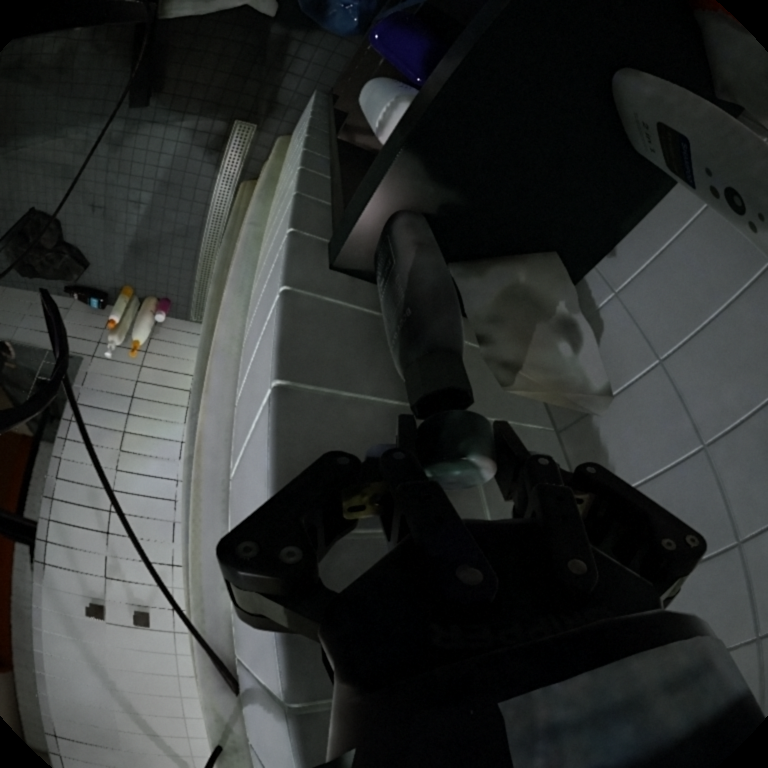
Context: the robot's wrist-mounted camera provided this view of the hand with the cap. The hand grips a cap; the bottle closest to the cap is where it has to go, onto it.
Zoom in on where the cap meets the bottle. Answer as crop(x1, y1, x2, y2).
crop(380, 350, 520, 490)
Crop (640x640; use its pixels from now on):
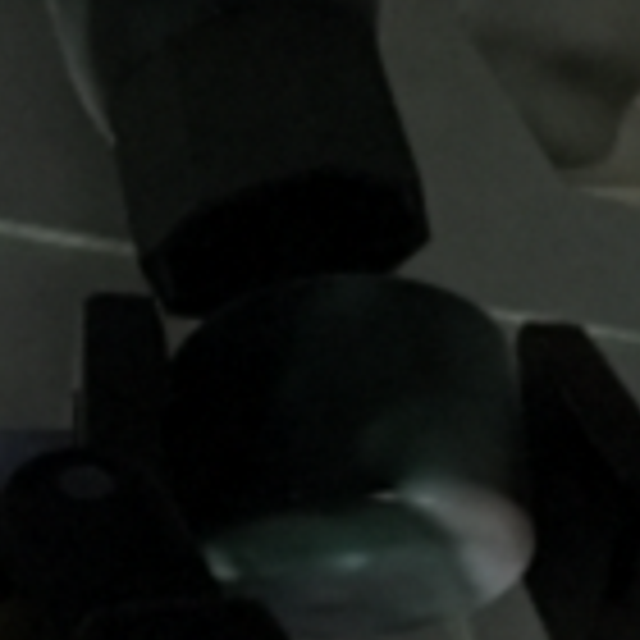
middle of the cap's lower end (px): [339, 366]
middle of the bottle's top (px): [291, 252]
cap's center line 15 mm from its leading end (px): [347, 499]
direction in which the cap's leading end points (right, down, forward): [0.05, -0.78, 0.62]
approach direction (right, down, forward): [-0.14, -0.82, 0.56]
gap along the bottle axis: 11.2 mm
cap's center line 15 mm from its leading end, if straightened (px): [374, 502]
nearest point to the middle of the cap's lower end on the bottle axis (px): [316, 349]
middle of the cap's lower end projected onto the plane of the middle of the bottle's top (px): [314, 272]
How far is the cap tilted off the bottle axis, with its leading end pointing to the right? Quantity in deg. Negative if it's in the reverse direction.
9
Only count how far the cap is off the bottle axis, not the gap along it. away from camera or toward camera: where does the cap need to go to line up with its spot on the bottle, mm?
toward camera, 5.4 mm
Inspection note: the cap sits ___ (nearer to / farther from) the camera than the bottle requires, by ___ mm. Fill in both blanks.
Farther from, 5.4 mm
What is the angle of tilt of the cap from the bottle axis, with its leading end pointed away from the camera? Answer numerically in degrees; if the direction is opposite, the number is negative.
7
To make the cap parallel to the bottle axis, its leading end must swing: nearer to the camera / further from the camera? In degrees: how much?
nearer, 7°
